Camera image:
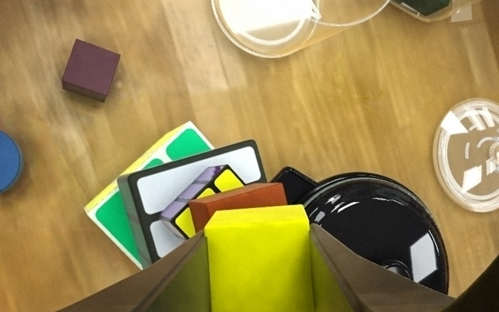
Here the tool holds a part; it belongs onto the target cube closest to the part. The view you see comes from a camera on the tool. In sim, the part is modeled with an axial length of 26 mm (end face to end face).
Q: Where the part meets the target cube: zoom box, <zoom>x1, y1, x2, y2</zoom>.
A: <zoom>170, 92, 390, 312</zoom>
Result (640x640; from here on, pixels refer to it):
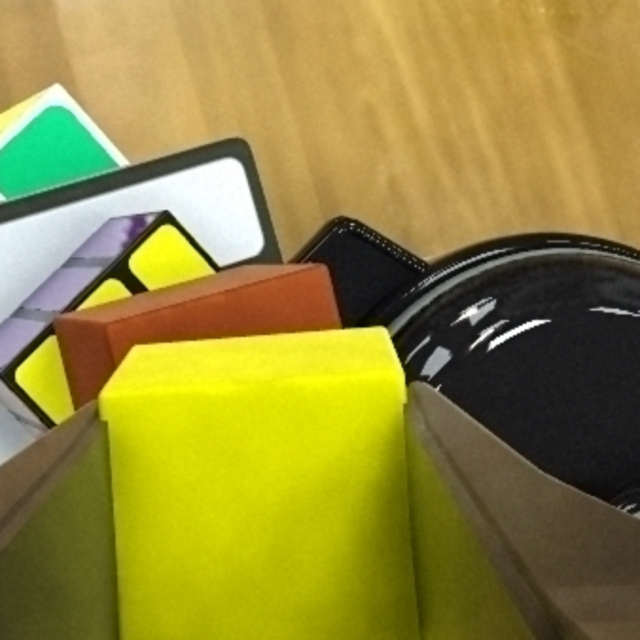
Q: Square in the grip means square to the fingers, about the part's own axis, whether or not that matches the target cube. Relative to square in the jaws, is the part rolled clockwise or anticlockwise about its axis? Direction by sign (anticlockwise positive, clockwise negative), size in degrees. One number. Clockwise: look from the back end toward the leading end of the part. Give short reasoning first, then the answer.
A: Across its leading end, its midline runs from (141, 470) to (396, 452)
Square in the fingers, that would run from (141, 467) to (397, 455)
So it's rolled about 1° anticlockwise
Final answer: 1
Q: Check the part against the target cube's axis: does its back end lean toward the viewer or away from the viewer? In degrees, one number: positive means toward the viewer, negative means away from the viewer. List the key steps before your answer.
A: Leading end at (268, 461)
20 mm back along its center line: (264, 515)
If it were straight, that would be at (348, 489)
The difference has a component of 67.5 px toward the viewer
At about 10.6 px/mm, that's 67.5 / 10.6 = 6.4 mm
Its back end leans asin(6.4 / 20) = 19° that way, so its leading end points away from the viewer
Final answer: 19
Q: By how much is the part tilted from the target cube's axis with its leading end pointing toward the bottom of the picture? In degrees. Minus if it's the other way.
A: -12
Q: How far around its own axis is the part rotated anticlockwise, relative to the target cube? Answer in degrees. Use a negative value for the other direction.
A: -9
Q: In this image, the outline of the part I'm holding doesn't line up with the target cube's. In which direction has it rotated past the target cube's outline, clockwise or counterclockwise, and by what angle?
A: Clockwise, 9°.
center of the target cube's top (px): (247, 410)
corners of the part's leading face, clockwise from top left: (130, 344), (386, 325), (406, 578), (152, 596)
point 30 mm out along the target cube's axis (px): (365, 441)
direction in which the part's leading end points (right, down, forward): [0.05, -0.05, 1.00]
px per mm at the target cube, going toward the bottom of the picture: 9.6
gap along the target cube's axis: 7.2 mm
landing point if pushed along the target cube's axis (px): (244, 453)
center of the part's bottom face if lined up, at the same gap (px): (272, 417)
